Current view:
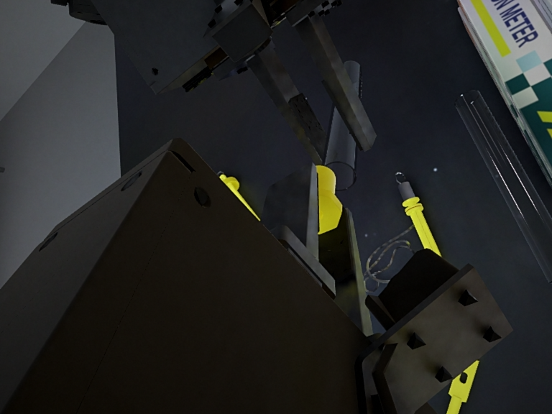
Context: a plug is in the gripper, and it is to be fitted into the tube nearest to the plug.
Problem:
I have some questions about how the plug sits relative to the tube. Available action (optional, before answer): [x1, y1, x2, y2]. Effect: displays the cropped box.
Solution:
[270, 110, 380, 220]
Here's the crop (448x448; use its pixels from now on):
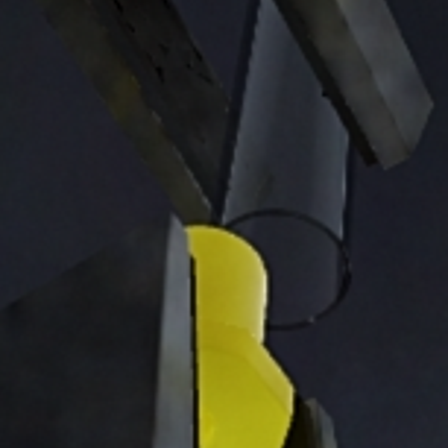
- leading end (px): [201, 278]
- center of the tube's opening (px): [275, 273]
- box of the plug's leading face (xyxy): [137, 225, 266, 330]
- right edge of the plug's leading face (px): [266, 287]
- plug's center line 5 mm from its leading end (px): [198, 302]
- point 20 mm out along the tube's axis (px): [264, 371]
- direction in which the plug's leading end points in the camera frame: [0.17, -0.63, 0.76]
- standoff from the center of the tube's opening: 6 mm
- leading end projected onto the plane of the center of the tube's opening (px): [206, 252]
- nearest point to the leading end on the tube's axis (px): [272, 299]
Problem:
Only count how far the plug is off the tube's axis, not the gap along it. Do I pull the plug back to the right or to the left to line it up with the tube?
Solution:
right
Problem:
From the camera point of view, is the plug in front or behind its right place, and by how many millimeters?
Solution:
In front, 2 mm
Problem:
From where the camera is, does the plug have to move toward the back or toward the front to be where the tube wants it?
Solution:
back
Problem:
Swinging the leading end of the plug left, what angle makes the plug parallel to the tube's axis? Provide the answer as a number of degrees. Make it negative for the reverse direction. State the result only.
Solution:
-1
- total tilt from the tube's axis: 1°
